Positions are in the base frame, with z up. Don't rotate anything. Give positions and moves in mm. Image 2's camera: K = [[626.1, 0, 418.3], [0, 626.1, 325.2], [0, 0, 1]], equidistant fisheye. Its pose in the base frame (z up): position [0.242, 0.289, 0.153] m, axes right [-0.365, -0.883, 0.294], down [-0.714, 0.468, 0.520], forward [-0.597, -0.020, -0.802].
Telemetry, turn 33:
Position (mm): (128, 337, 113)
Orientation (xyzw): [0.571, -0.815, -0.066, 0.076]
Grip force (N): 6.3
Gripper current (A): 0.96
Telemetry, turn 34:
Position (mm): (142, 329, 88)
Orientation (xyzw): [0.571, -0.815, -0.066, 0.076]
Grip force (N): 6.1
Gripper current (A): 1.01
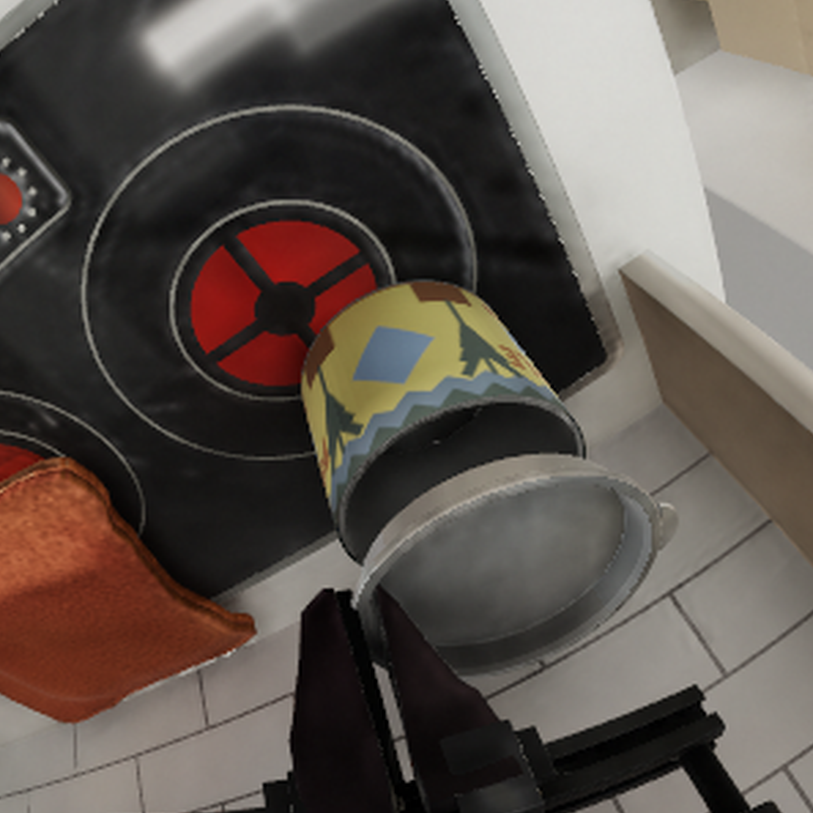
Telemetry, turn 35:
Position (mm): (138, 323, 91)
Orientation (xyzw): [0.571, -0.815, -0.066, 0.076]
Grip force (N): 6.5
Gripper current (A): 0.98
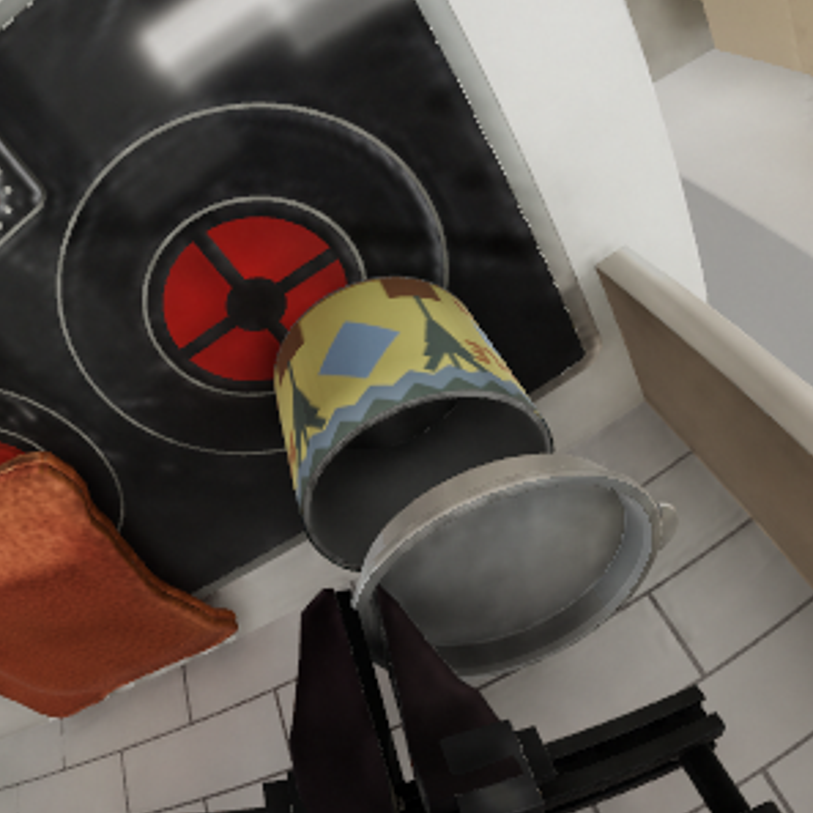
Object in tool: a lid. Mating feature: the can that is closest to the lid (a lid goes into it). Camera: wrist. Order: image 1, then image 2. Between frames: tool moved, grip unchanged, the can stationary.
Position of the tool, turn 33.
(128, 337, 113)
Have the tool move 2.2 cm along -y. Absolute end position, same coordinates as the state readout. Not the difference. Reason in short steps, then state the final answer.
Now at (138, 323, 91)
Move by (0, -22, 0)
x: 138 + 0 = 138
y: 323 - 22 = 301
z: 91 + 0 = 91
So: (138, 301, 91)
